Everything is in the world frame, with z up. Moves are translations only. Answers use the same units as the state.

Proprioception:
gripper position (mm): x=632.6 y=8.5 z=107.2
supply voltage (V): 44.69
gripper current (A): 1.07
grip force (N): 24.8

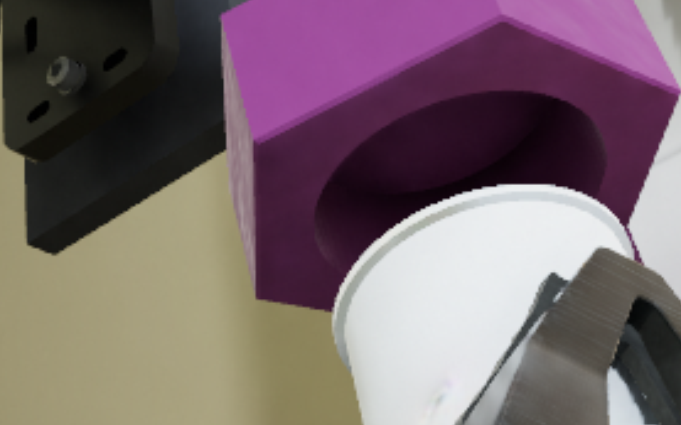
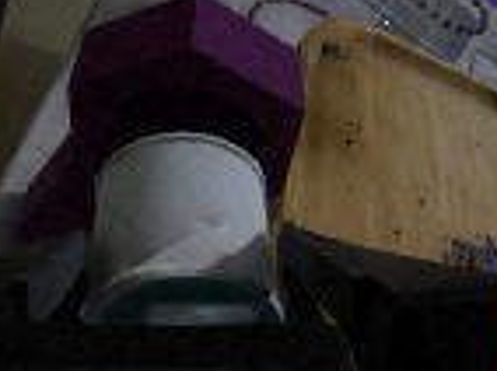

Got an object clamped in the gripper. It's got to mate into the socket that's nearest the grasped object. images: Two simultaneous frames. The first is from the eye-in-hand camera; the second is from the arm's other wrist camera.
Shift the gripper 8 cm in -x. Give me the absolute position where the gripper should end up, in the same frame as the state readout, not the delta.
x=552.6 y=8.5 z=107.2
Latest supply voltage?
44.69 V
